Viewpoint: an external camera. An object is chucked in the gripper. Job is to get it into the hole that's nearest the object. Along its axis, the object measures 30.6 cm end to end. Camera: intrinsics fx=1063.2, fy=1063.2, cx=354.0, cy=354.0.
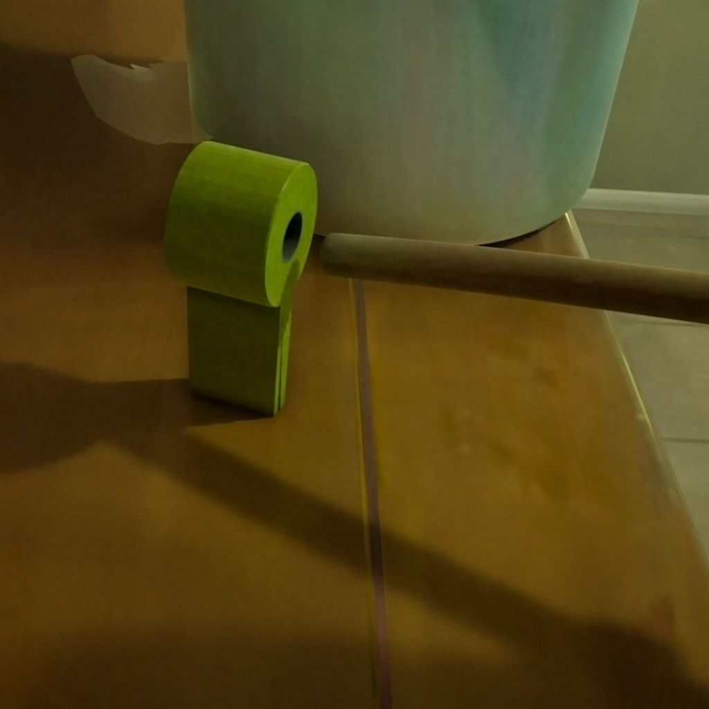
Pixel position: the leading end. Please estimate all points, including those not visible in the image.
x=324, y=253

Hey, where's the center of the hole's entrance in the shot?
x=292, y=236

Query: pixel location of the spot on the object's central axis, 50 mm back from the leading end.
x=512, y=271

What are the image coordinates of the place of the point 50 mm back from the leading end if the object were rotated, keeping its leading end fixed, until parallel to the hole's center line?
x=511, y=299

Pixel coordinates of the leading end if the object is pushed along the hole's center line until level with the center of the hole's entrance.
x=300, y=247

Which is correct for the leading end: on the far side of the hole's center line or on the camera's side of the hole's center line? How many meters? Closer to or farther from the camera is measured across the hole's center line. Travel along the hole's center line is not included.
Far side, 0.009 m

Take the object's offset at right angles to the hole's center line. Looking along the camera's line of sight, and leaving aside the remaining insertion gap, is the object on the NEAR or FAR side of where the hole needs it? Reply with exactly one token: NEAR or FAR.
FAR

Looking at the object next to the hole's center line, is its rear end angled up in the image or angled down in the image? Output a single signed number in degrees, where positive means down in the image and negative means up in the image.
-8

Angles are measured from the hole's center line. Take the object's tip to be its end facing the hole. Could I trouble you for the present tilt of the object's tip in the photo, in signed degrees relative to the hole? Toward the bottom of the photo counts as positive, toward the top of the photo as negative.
+8°

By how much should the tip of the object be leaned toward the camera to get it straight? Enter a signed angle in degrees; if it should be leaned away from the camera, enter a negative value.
9°

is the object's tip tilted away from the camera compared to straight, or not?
yes
